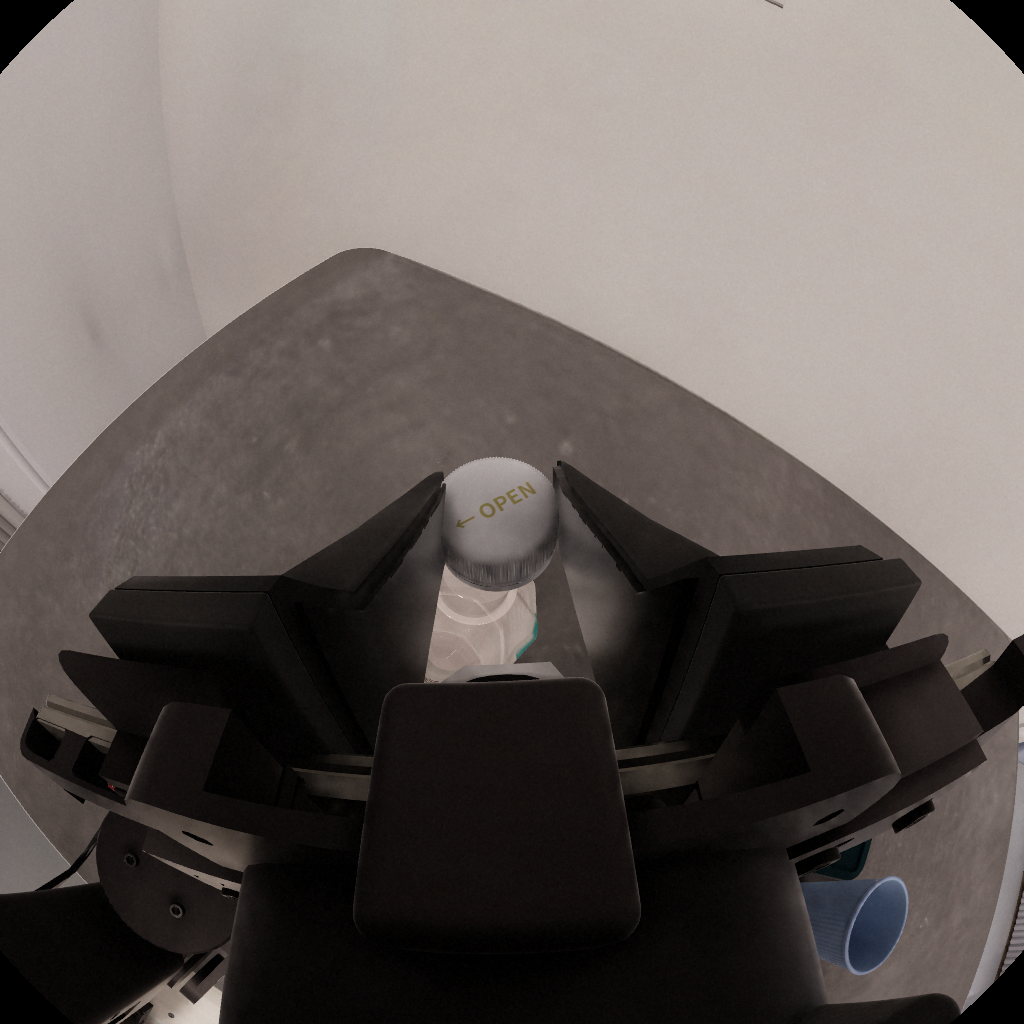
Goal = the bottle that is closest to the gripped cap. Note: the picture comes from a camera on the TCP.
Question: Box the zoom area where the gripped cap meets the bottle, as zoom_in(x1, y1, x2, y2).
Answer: zoom_in(350, 400, 610, 660)
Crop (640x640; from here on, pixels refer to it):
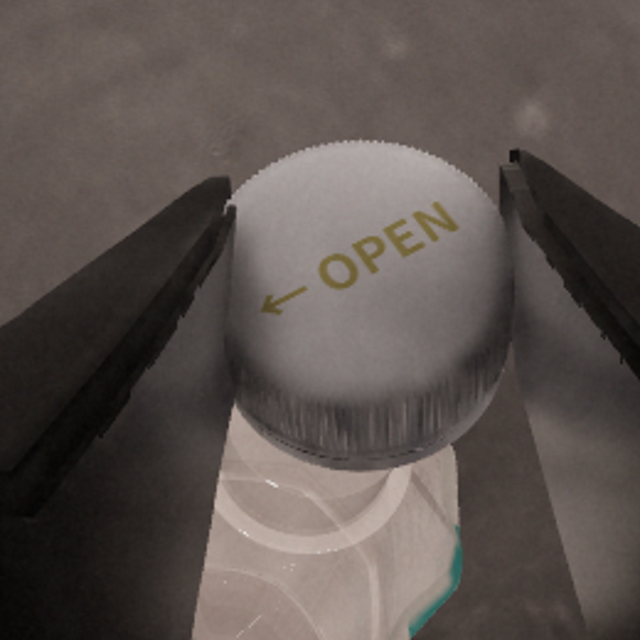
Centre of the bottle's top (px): (318, 409)
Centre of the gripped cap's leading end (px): (362, 339)
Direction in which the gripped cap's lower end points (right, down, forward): [0.02, 0.54, 0.84]
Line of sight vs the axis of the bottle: 25°
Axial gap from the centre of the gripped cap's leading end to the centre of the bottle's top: 31 mm
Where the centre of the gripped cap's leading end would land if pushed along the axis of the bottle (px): (320, 449)

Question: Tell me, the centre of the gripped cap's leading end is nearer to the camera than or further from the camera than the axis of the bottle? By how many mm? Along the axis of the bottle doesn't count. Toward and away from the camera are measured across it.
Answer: 5 mm nearer

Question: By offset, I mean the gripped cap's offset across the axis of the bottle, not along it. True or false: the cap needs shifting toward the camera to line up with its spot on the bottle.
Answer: False

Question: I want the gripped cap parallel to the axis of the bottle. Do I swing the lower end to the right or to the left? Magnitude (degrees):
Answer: 13° left

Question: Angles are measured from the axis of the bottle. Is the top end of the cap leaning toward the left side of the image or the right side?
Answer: Left side

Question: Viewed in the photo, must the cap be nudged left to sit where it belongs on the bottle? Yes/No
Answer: Yes

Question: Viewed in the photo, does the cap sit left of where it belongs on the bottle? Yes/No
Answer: No
